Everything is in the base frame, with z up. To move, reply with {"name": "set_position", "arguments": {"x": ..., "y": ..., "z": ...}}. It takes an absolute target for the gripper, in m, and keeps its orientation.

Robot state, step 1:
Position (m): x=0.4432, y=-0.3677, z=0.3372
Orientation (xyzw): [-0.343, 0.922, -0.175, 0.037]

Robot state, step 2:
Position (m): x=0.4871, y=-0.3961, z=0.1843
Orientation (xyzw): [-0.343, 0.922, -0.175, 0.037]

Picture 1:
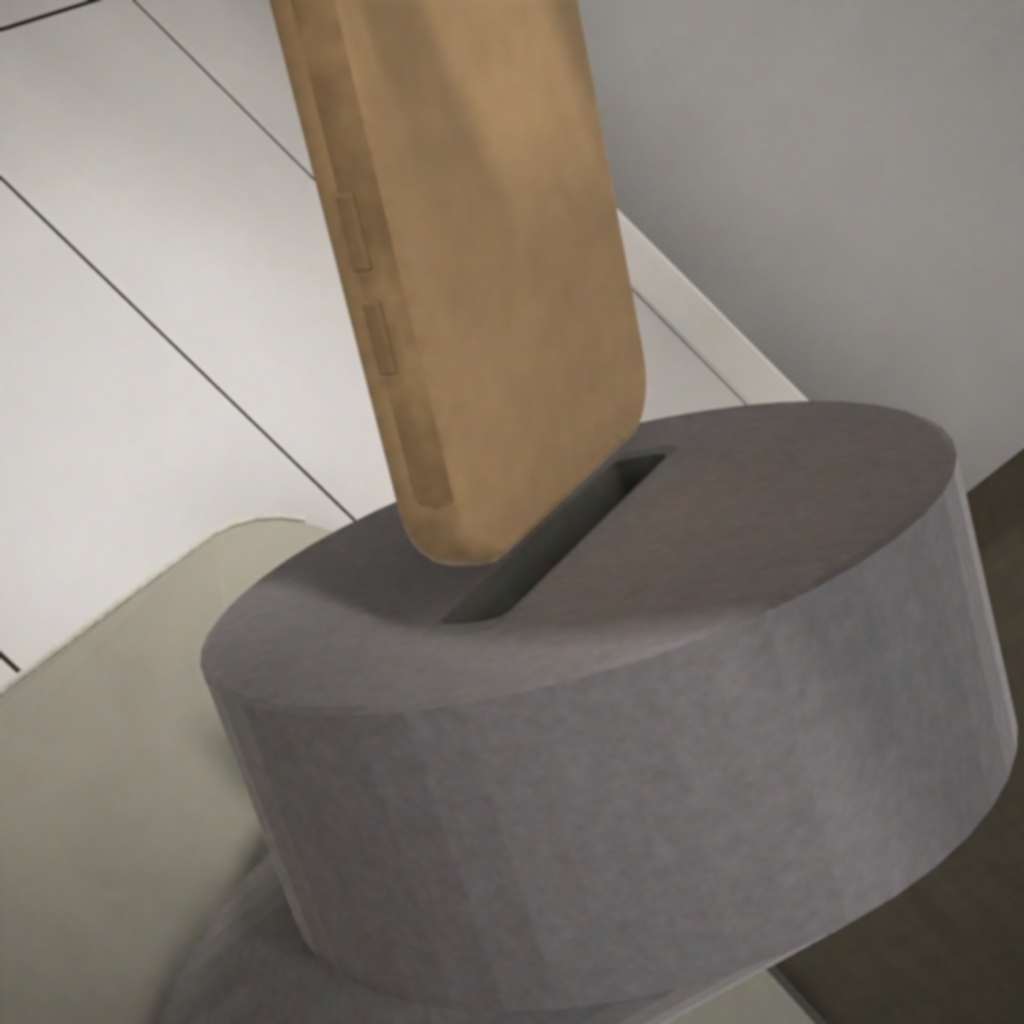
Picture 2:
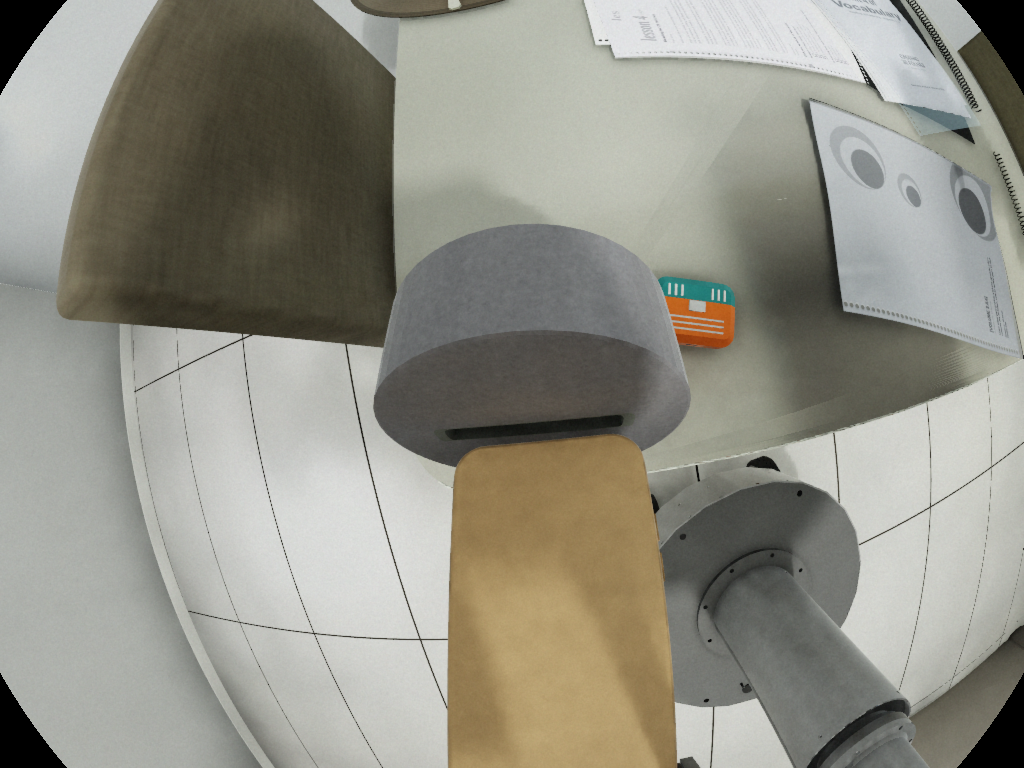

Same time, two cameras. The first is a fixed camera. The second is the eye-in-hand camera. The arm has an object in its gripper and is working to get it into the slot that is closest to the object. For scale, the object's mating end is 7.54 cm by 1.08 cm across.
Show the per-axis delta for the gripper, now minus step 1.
x=0.0439, y=-0.0284, z=-0.1529
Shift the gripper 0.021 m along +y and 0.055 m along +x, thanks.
{"name": "set_position", "arguments": {"x": 0.5421, "y": -0.3751, "z": 0.1843}}
